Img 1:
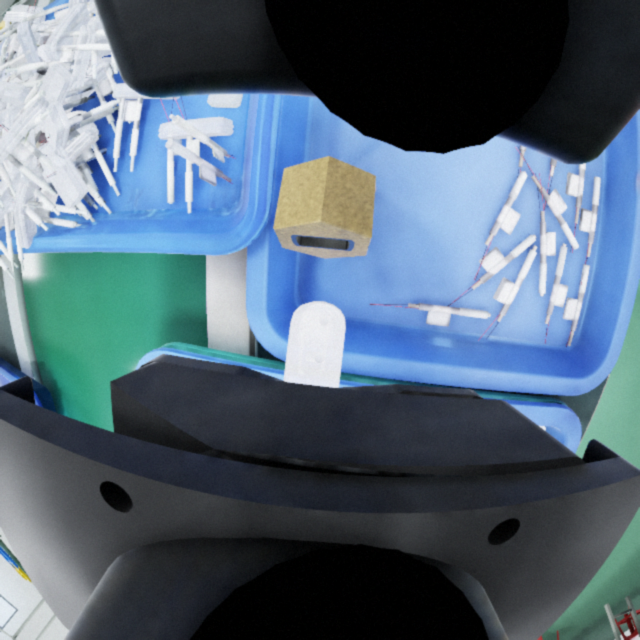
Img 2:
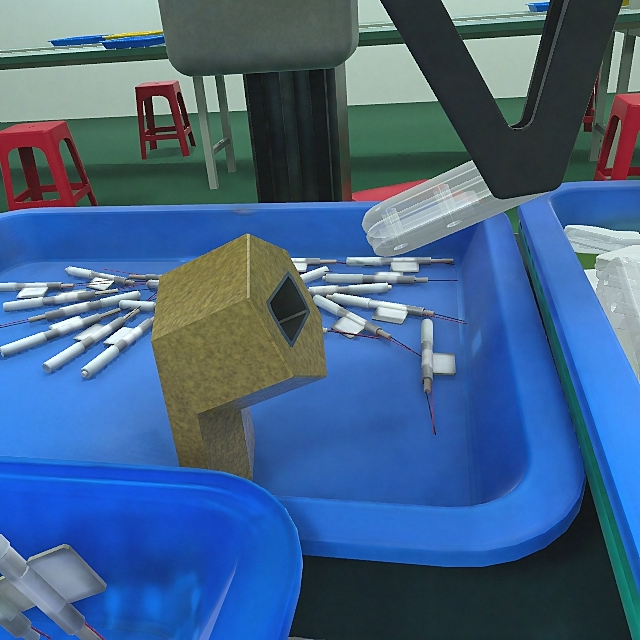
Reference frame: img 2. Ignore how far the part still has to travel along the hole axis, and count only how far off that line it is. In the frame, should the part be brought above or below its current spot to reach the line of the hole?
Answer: Below
